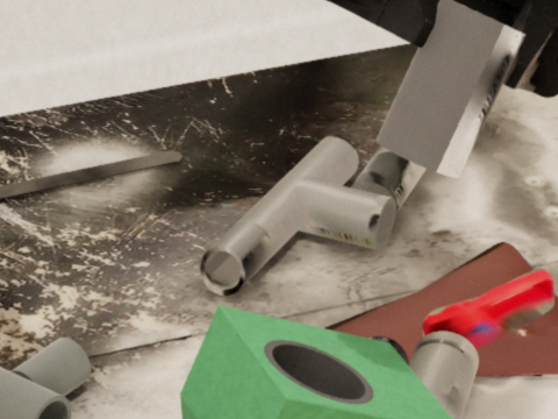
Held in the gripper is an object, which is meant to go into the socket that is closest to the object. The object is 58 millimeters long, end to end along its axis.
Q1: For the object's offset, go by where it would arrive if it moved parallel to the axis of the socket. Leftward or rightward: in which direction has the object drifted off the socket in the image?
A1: Rightward
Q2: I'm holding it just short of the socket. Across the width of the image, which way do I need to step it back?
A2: To the left.
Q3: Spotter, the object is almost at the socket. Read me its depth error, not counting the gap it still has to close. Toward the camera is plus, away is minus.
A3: -11.1 mm
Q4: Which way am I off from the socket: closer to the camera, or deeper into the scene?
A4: Deeper into the scene.
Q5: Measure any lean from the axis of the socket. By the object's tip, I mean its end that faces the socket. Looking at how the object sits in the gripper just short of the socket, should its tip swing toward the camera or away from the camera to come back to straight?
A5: Its tip should swing 9.8° away from the camera.
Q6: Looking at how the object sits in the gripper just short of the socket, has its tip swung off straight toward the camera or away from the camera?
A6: Its tip has swung 9.8° toward the camera.
